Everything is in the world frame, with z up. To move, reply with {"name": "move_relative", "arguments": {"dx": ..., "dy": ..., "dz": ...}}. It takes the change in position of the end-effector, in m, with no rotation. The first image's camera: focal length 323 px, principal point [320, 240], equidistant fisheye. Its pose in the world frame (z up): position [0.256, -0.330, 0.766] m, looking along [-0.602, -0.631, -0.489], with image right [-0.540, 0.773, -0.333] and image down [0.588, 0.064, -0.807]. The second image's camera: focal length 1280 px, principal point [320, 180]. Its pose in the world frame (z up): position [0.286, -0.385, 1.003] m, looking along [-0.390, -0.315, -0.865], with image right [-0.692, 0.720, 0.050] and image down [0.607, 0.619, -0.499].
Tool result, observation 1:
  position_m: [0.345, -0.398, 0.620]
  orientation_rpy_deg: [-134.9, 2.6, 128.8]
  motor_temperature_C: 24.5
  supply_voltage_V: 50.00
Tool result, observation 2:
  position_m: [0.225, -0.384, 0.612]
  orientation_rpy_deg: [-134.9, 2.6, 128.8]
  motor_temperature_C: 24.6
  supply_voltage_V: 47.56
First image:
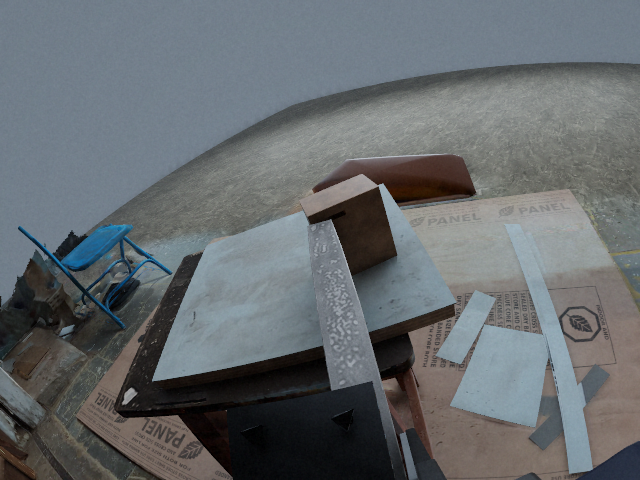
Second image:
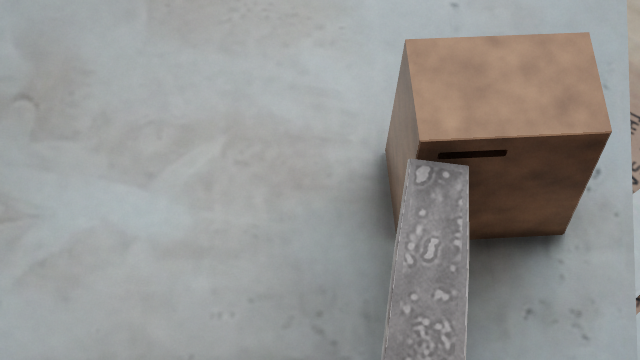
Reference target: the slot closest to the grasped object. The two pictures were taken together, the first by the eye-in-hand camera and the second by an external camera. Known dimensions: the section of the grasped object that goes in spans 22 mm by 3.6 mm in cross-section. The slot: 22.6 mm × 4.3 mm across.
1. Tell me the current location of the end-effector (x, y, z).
[0.225, -0.384, 0.612]
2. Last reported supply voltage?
47.56 V
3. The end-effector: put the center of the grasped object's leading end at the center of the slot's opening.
{"name": "move_relative", "arguments": {"dx": -0.011, "dy": 0.005, "dz": -0.001}}
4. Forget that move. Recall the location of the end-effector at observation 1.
[0.345, -0.398, 0.620]
